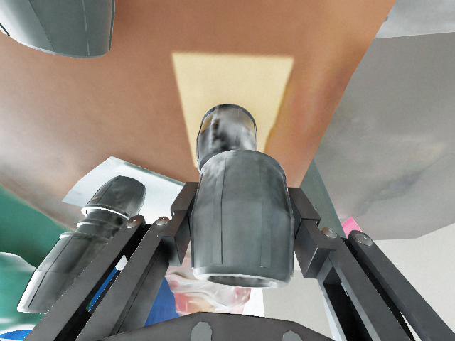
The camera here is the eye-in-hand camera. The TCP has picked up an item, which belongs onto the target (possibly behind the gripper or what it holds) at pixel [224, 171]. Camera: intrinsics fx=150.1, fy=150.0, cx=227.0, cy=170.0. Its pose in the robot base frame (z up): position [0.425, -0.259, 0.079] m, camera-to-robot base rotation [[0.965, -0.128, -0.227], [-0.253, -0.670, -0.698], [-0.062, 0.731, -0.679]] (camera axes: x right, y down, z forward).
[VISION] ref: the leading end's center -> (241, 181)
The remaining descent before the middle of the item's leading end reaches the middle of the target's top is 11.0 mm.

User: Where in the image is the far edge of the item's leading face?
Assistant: (238, 203)
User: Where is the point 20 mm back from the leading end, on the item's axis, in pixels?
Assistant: (241, 214)
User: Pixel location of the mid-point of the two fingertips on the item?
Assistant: (241, 202)
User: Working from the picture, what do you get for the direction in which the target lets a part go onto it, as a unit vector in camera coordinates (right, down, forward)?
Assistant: [0.06, -0.73, 0.68]
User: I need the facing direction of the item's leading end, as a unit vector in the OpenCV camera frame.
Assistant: [0.07, -0.73, 0.68]
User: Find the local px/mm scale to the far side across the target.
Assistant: 1.1
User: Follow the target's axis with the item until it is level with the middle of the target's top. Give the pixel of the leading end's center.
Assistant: (241, 167)
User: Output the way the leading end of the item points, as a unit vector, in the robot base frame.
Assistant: [0.01, 0.00, -1.00]
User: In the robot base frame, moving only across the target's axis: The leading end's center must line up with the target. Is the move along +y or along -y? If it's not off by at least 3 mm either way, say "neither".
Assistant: neither
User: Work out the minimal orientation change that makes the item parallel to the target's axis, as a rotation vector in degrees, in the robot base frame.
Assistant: [0, 1, 0]
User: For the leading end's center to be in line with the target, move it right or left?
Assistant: left
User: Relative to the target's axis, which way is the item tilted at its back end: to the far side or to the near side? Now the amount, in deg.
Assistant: 0 degrees
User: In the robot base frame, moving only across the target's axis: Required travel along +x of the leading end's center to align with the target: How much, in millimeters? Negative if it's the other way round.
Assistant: -11
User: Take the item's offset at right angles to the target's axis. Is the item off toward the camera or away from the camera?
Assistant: toward the camera
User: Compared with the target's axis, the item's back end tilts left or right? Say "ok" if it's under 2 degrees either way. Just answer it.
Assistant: ok
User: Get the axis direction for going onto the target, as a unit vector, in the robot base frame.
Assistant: [0.00, 0.00, -1.00]
